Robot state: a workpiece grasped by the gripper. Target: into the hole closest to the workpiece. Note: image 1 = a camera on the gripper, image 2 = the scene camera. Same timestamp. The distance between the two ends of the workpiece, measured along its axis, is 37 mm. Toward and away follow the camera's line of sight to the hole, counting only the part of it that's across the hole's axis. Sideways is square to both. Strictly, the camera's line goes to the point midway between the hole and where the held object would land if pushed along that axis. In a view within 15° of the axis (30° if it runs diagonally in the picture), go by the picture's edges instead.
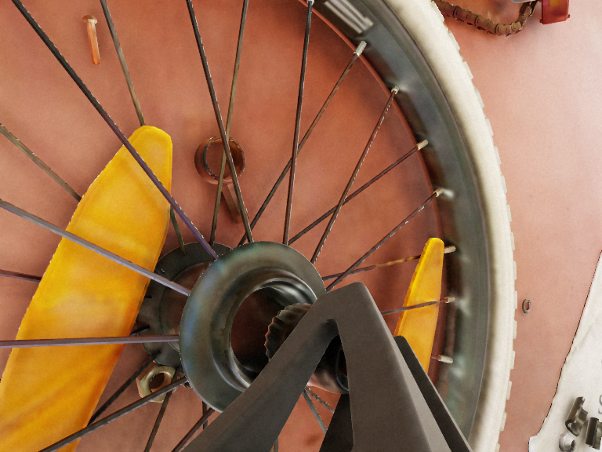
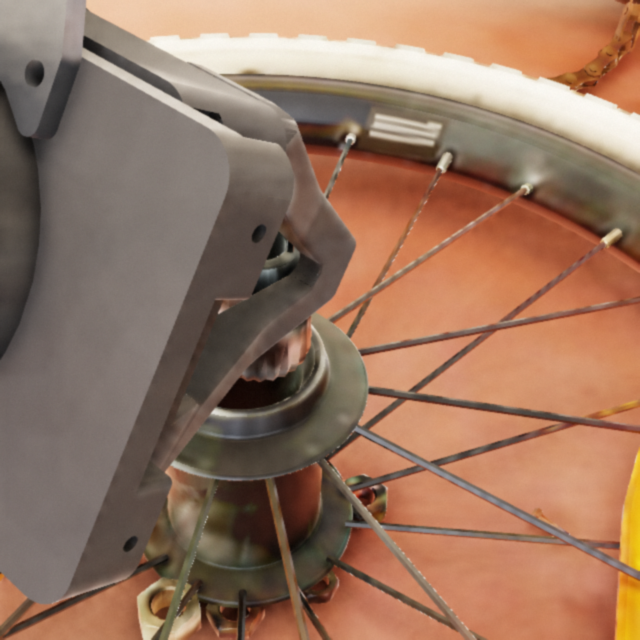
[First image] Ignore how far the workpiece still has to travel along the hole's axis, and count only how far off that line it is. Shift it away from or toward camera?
Toward
